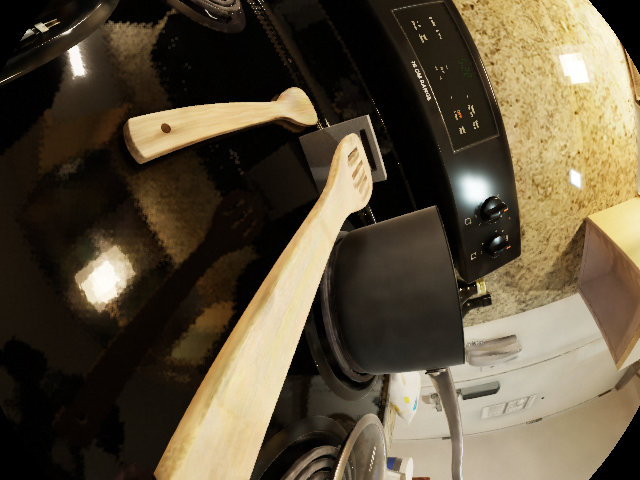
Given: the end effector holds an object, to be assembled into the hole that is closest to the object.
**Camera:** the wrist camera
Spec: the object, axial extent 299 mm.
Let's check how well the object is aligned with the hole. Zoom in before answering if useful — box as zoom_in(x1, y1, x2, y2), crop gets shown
zoom_in(280, 70, 430, 220)
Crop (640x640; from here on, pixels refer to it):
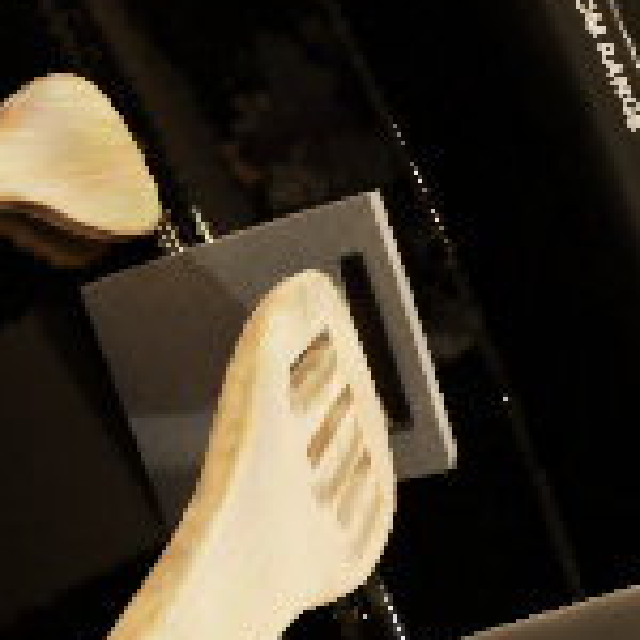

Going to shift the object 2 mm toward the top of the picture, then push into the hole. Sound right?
Not yet. Tilt the object's tail end 4 deg toward the top of the picture, pivoting on its leading end. Then make that move, and guide it straight in.
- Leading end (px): (356, 368)
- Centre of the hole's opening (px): (370, 345)
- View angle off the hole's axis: 11 deg
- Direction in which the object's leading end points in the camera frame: [0.28, -0.55, 0.78]

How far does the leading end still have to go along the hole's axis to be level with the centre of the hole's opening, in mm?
Hard to tell when looking along the axis: about 0 to 25 mm. A side view would help.
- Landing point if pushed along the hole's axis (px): (366, 354)
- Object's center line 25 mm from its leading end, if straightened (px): (342, 389)
